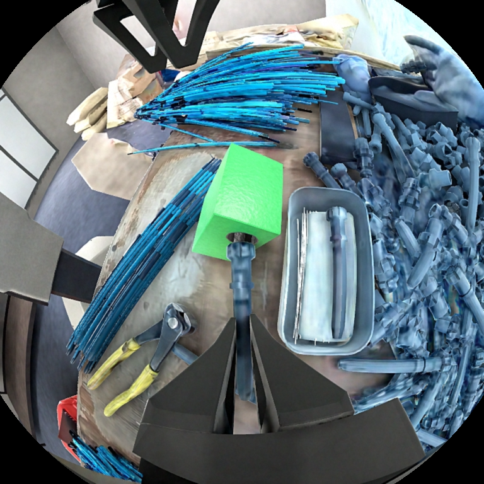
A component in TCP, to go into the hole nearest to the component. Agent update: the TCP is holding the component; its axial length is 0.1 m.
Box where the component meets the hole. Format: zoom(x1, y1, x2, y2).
zoom(200, 220, 330, 350)
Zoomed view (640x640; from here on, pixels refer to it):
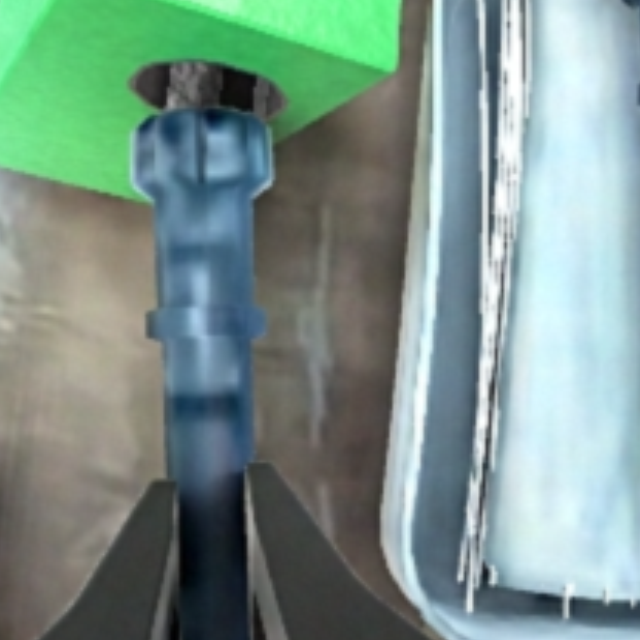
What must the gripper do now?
Swing the component's back end 9.5° left and 5.3° to the near side, pivoting on its leading end. Shift the component 4 mm to the near side. Then slide it straight in.
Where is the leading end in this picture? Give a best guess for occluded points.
(200, 121)
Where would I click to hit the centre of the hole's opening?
(207, 94)
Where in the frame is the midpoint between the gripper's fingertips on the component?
(211, 510)
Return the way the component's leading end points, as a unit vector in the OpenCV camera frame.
[-0.03, -0.96, 0.28]
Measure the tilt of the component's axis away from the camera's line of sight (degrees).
74.8°
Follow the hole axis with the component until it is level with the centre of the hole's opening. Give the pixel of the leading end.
(202, 106)
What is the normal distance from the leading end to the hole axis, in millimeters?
4 mm
